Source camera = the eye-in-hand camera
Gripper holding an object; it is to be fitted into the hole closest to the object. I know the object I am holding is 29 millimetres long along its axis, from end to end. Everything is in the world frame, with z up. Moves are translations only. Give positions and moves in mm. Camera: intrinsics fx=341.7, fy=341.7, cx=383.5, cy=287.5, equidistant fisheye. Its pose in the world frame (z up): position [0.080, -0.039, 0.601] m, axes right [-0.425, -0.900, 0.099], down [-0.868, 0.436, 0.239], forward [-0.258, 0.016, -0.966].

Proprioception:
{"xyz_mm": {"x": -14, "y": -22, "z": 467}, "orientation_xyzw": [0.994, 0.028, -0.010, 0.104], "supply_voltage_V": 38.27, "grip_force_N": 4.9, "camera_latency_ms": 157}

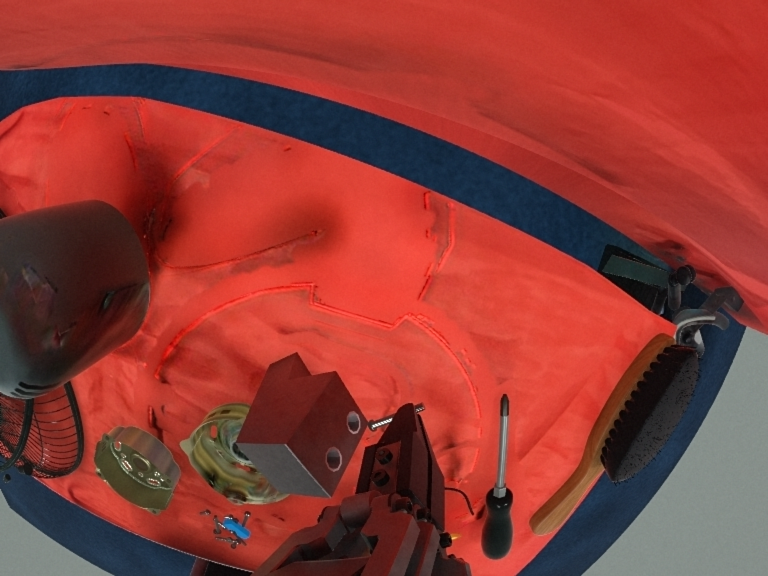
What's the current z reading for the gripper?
467
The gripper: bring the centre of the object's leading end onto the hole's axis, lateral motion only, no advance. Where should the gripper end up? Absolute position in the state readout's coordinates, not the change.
{"x": -12, "y": -23, "z": 465}
